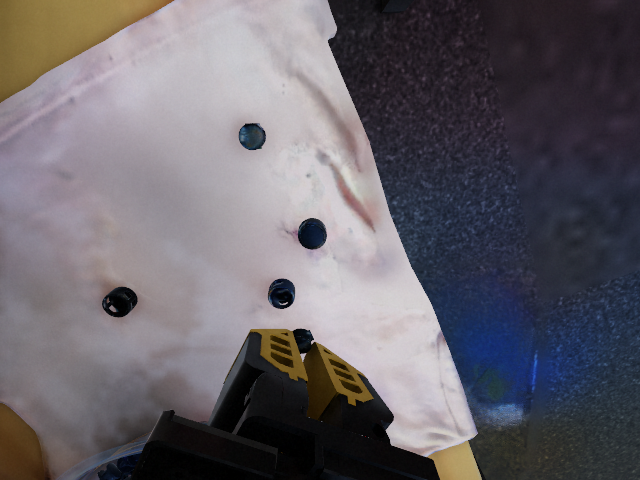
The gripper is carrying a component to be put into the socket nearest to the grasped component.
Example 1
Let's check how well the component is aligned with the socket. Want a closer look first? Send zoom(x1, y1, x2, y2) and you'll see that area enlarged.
zoom(230, 260, 350, 380)
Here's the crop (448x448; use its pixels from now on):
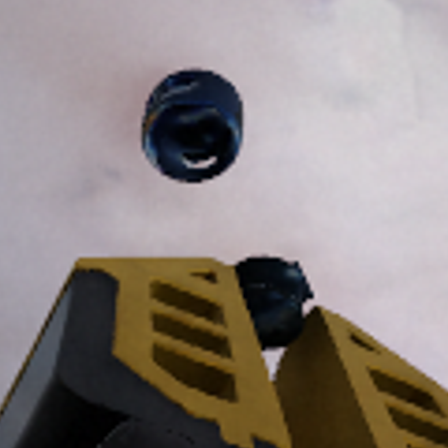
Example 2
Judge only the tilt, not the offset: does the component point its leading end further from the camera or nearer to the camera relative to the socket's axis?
Nearer
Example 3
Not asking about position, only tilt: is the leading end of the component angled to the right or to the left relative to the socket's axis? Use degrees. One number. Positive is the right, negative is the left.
4
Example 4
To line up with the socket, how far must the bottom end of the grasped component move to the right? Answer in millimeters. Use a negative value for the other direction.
-14
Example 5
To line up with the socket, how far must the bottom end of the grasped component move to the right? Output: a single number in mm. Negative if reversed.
-14
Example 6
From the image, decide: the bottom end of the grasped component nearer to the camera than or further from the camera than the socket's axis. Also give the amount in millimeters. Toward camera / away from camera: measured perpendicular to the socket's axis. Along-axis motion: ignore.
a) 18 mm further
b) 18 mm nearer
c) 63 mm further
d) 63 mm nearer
a
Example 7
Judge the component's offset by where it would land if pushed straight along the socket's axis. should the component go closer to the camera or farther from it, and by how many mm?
closer to the camera, 18 mm
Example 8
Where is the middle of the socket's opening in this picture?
[190, 141]
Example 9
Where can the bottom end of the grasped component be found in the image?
[267, 284]
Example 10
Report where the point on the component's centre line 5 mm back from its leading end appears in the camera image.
[263, 309]
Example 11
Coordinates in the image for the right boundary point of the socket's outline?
[232, 144]
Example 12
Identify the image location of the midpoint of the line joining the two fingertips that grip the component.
[250, 319]
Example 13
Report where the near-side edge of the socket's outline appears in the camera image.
[193, 104]
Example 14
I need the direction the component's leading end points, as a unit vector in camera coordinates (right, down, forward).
[0.07, -0.51, 0.86]
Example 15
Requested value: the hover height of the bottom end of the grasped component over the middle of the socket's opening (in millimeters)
11 mm
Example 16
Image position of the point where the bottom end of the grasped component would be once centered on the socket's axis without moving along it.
[184, 179]
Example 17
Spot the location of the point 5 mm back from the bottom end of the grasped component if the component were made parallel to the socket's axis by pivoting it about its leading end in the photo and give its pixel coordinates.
[266, 304]
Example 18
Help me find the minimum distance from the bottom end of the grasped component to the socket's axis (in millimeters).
23 mm
